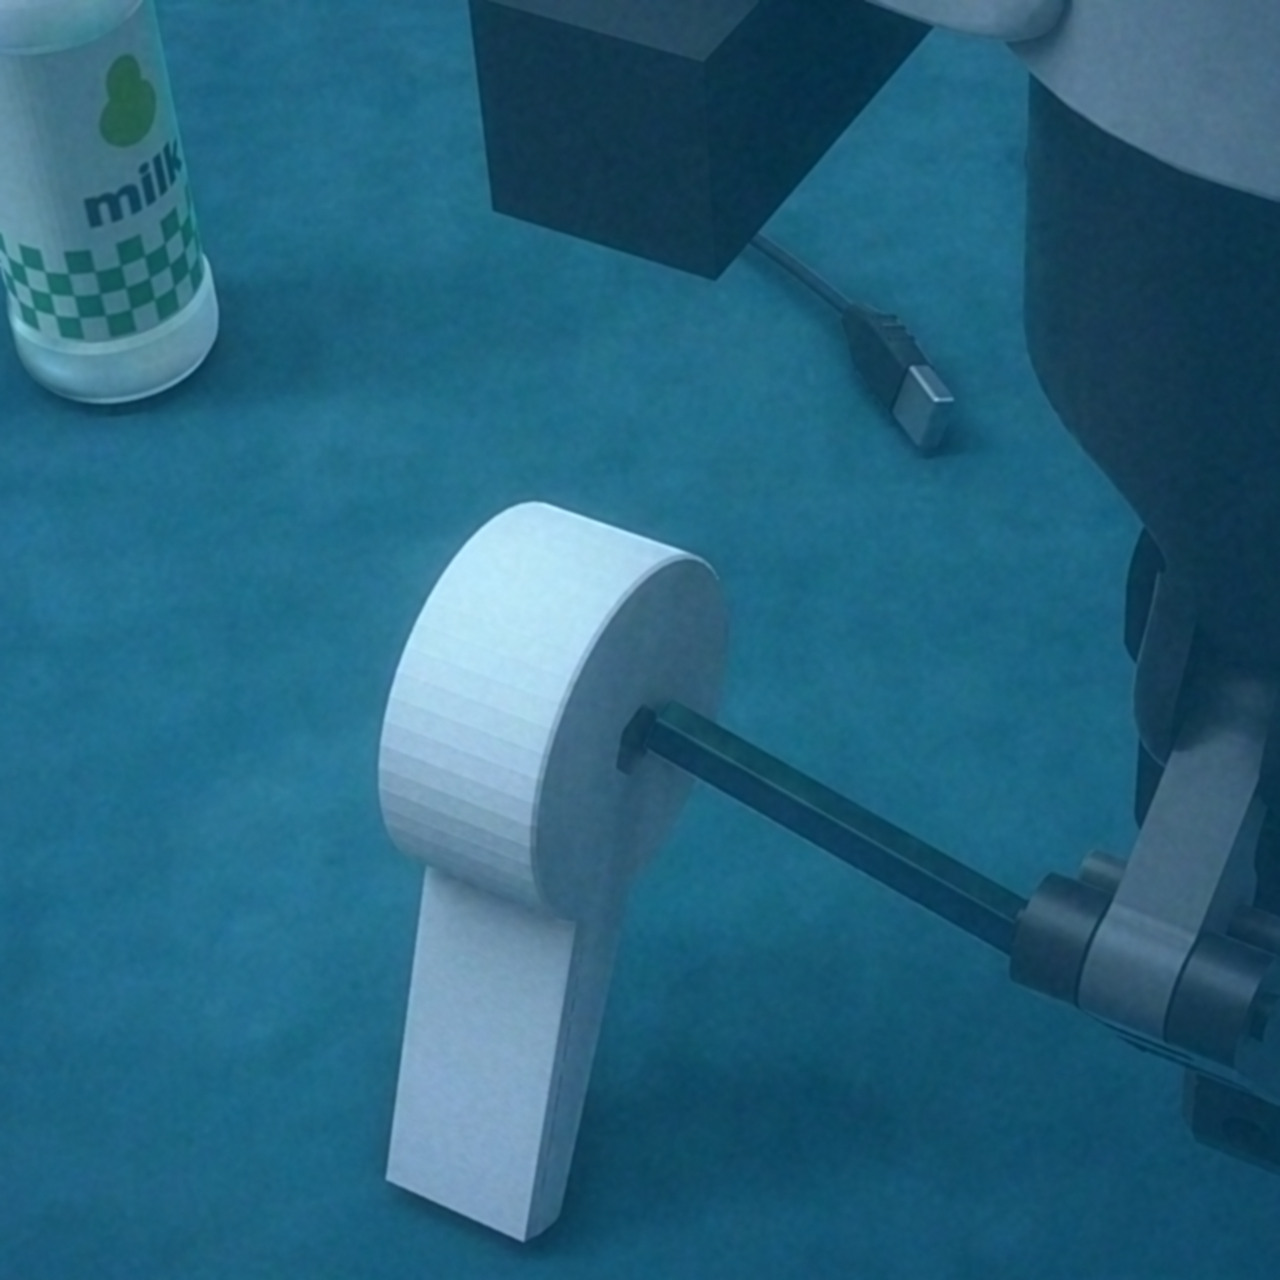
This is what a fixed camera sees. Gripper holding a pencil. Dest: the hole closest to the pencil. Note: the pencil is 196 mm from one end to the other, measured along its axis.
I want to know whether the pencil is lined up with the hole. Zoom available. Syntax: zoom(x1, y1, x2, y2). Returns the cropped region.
zoom(560, 580, 850, 870)
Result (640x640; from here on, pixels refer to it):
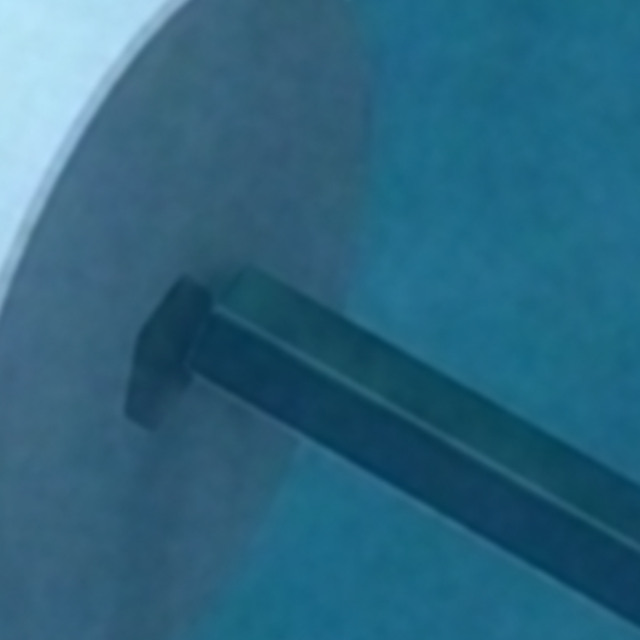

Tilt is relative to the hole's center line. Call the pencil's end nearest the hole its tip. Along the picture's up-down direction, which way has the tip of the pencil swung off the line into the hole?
Upward

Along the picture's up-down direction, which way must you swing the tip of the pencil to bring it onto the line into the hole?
Downward

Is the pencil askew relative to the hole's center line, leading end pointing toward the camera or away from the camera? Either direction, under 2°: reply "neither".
toward

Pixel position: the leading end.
(218, 318)

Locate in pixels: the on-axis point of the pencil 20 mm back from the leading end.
(500, 479)

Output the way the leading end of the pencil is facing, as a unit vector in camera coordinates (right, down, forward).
[-0.85, -0.48, 0.21]

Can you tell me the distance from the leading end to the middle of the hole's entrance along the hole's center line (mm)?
2 mm

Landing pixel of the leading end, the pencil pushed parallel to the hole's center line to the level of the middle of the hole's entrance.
(188, 306)

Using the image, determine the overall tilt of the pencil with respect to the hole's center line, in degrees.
15°
